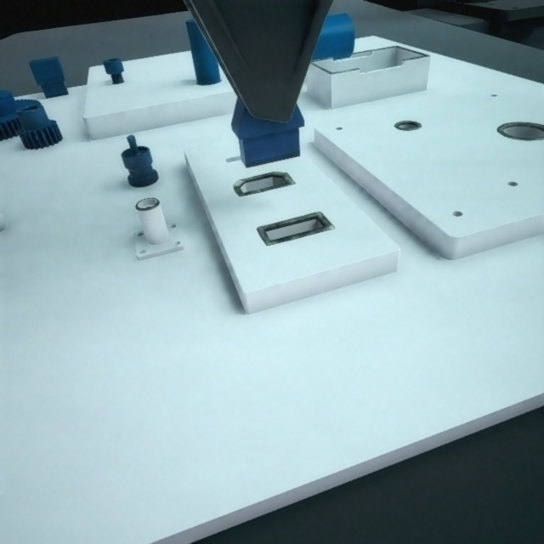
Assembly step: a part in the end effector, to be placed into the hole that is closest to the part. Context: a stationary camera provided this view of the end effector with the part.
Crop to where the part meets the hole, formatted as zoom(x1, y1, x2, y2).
zoom(150, 130, 330, 310)
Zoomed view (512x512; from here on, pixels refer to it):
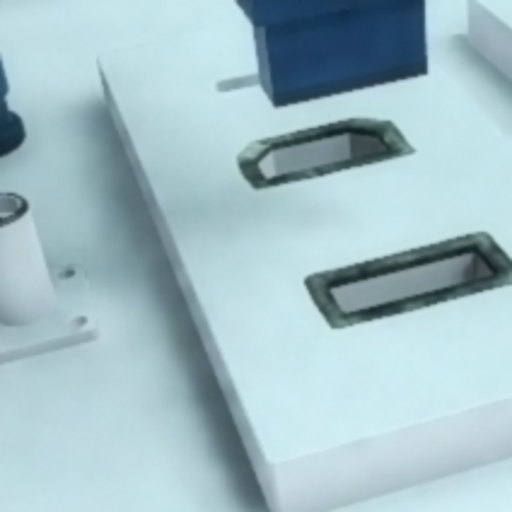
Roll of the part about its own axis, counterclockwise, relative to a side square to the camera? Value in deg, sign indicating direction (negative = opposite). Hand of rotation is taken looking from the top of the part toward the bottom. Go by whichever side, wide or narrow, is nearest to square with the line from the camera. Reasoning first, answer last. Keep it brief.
Across its bottom, its midline runs from [267, 97] to [418, 64]
Square to the camera, that would run from [264, 88] to [423, 72]
So it's rolled about 16° counterclockwise
Final answer: +16
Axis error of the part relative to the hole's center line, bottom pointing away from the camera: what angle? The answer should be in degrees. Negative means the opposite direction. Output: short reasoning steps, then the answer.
If it were straight, the part would be seen about 67° from end-on
It's seen about 66° from end-on
Its top leans 67 - 66 = 1° toward the camera, so its bottom points away from the camera
Final answer: +1
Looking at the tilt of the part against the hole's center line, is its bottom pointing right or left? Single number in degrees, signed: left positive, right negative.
0
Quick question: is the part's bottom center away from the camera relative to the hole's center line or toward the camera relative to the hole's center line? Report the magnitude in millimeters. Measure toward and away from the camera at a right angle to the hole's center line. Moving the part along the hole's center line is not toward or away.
away, 11.2 mm
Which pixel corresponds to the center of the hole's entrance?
[411, 277]
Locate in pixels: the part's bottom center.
[343, 80]
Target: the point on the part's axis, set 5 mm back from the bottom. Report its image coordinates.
[340, 38]
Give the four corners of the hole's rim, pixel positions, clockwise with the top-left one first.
[324, 281], [475, 243], [500, 273], [343, 314]
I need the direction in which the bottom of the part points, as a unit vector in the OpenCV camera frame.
[0.08, 0.77, 0.63]
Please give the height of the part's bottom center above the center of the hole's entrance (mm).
20.3 mm
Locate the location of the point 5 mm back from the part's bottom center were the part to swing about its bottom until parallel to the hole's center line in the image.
[339, 38]
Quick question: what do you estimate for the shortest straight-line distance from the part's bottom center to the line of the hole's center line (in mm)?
12.7 mm
